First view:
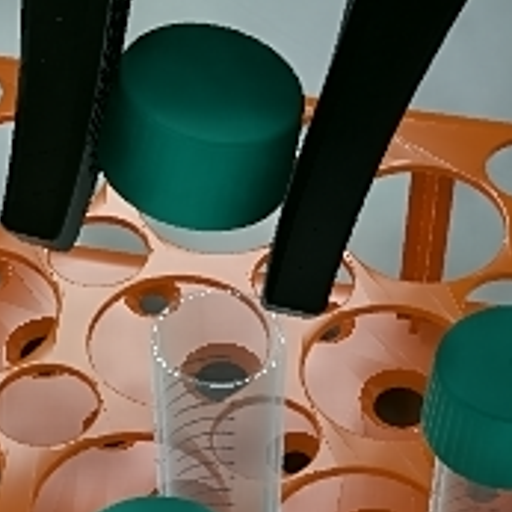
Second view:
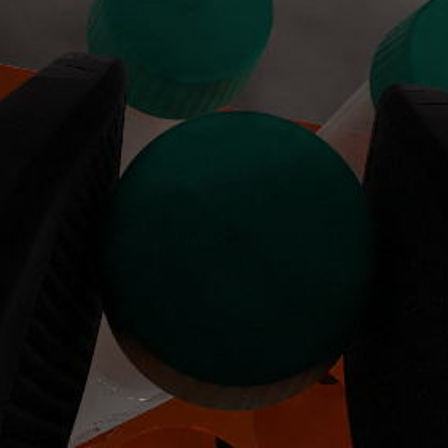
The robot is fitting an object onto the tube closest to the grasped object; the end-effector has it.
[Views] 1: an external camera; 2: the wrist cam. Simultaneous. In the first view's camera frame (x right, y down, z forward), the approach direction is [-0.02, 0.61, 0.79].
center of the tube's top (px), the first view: (218, 337)
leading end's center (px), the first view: (194, 162)
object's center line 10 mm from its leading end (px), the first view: (210, 91)
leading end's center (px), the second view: (233, 269)
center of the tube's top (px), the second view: (145, 315)
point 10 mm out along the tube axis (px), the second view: (163, 299)
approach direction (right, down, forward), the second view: [-0.23, 0.41, 0.88]
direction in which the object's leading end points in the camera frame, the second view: [-0.04, 0.42, 0.91]
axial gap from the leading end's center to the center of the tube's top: 27 mm
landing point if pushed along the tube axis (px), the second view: (170, 320)
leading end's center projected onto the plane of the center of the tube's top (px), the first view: (197, 334)
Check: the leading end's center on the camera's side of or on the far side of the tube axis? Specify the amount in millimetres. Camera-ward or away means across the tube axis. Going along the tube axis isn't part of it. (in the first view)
far side, 1 mm
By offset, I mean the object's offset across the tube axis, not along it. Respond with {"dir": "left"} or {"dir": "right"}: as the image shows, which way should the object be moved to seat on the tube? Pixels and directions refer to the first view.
{"dir": "right"}
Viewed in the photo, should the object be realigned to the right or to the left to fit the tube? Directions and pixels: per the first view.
Right
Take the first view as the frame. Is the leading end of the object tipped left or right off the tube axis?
left
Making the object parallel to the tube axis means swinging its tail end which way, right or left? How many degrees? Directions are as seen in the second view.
right, 11 degrees
